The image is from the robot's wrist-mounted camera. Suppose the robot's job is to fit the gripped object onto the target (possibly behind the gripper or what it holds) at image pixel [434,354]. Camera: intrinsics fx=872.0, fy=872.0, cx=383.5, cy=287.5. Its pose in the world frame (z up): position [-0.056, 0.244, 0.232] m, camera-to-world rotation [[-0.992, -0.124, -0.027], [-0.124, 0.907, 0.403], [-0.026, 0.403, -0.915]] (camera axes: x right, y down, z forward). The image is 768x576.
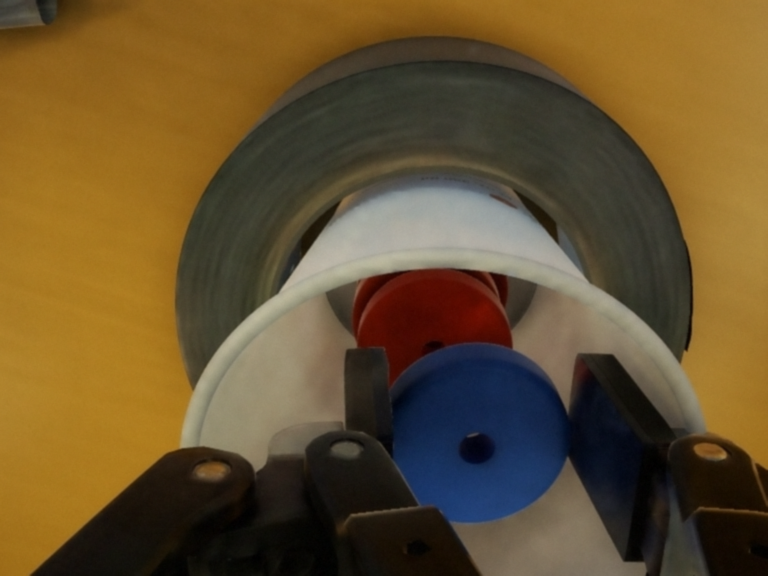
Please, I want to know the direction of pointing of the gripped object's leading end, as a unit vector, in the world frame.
[0.07, 0.02, -1.00]
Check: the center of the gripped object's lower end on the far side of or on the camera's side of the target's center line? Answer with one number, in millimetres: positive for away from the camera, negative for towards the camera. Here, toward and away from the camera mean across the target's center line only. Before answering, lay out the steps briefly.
Leading end at [469, 421], target at [434, 354]
Gap along the axis ≈ 31.4 mm
Pushed straight on, it lands at [461, 348]
Its miss has a component of 3.1 px towards the camera
Scale that way ≈ 3.76 px/mm
Offset = 3.1 / 3.76 = 0.8 mm
So: -0.8
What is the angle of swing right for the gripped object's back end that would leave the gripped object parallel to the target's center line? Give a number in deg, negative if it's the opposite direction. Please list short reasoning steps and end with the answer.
Leading end at [469, 421]
10 mm back along its center line: [476, 449]
If it were straight, that would be at [472, 449]
The difference has a component of 4.0 px right
At about 5.25 px/mm, that's 4.0 / 5.25 = 0.8 mm
Its back end leans asin(0.8 / 10) = 5° that way, so its leading end points left
So: -5
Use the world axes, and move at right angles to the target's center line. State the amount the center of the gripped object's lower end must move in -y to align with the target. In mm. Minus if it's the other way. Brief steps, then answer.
Move right ≈ -6.2 mm, along [-0.97, -0.23, 0.00]
Move away from the camera ≈ 0.8 mm, along [-0.23, 0.97, 0.00]
y: -6.2 × -0.23 + 0.8 × 0.97 = 2.2 mm
So: -2.2
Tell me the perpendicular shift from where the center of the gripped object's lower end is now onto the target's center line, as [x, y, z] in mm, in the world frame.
[5.9, 2.2, 0.0]
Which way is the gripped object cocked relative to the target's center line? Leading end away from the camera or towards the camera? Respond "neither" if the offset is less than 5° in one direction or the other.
neither
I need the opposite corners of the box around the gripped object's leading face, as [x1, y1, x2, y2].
[378, 339, 559, 497]
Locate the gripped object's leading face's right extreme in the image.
[560, 410]
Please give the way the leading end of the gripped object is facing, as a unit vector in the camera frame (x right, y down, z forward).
[-0.05, -0.39, 0.92]
